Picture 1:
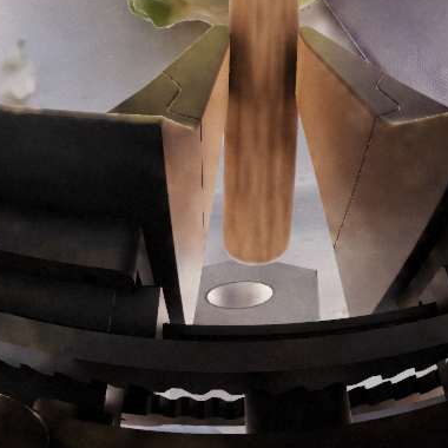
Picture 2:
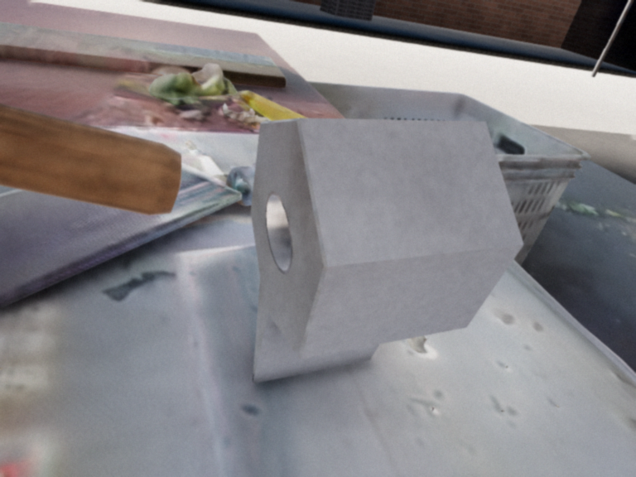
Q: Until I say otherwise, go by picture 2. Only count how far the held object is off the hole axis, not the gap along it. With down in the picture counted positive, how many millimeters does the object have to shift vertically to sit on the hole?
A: 13.5 mm

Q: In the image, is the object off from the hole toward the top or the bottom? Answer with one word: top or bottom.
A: top

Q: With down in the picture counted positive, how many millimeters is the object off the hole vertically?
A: -13.5 mm

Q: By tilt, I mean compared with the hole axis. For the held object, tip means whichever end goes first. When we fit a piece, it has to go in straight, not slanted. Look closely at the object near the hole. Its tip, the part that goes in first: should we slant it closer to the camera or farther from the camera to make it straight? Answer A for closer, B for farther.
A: A

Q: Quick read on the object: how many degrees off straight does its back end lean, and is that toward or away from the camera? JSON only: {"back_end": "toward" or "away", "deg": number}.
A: {"back_end": "toward", "deg": 3}

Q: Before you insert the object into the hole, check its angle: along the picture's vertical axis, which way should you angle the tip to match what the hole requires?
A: Up
